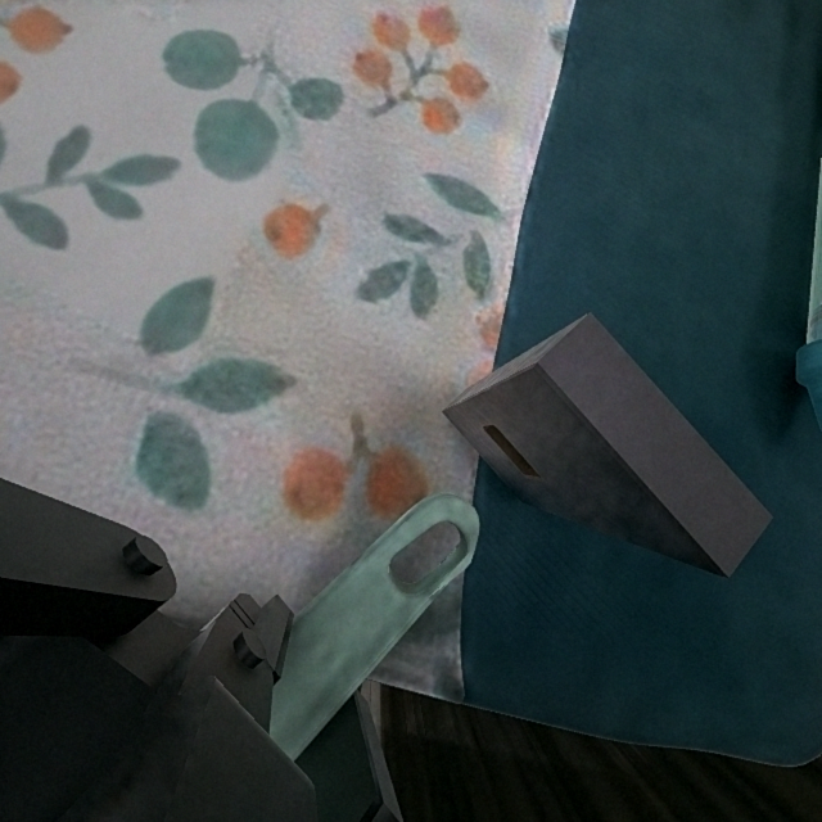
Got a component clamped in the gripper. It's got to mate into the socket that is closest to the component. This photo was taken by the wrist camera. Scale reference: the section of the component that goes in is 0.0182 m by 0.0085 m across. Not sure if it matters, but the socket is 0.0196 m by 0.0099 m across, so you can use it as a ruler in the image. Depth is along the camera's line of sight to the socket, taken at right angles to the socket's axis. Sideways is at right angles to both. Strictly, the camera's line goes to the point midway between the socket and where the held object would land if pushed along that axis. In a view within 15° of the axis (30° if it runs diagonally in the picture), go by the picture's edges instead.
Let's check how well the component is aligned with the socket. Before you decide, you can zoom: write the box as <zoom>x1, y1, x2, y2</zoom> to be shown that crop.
<zoom>280, 300, 630, 650</zoom>
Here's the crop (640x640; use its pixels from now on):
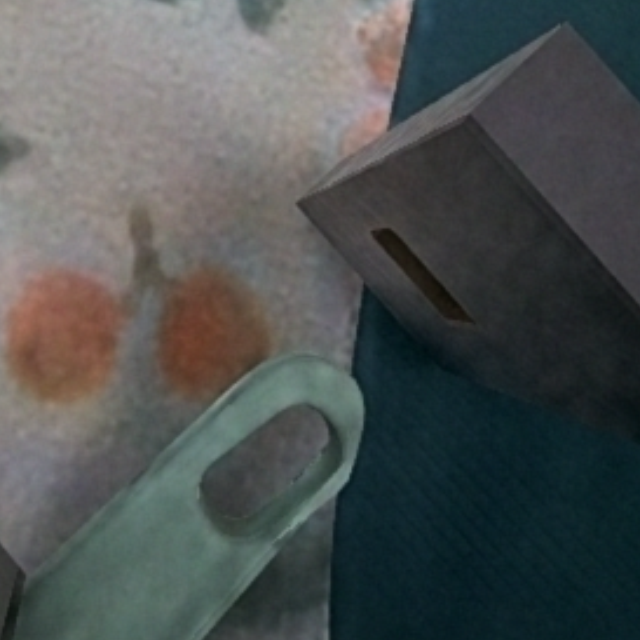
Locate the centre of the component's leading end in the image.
(344, 370)
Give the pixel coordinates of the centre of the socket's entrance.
(419, 275)
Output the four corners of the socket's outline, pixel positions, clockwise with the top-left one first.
(367, 231), (391, 226), (477, 324), (444, 318)
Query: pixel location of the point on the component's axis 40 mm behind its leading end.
(134, 583)
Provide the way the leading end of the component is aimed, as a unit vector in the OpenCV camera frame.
[0.73, -0.66, 0.15]
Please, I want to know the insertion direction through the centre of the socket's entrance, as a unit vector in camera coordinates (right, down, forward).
[0.74, -0.65, 0.17]
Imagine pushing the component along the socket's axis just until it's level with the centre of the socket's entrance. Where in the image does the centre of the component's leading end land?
(436, 277)
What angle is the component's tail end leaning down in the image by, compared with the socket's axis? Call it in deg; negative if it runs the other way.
0
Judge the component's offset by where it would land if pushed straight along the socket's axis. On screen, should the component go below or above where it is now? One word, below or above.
above
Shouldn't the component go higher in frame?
Yes
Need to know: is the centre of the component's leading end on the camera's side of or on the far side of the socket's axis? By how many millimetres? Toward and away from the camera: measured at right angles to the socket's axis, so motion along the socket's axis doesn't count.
Camera's side, 4.5 mm
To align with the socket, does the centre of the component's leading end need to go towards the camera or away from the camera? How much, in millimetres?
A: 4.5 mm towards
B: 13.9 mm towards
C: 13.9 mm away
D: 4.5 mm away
D
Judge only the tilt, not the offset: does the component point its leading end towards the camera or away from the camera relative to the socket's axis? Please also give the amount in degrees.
Towards, 2 degrees
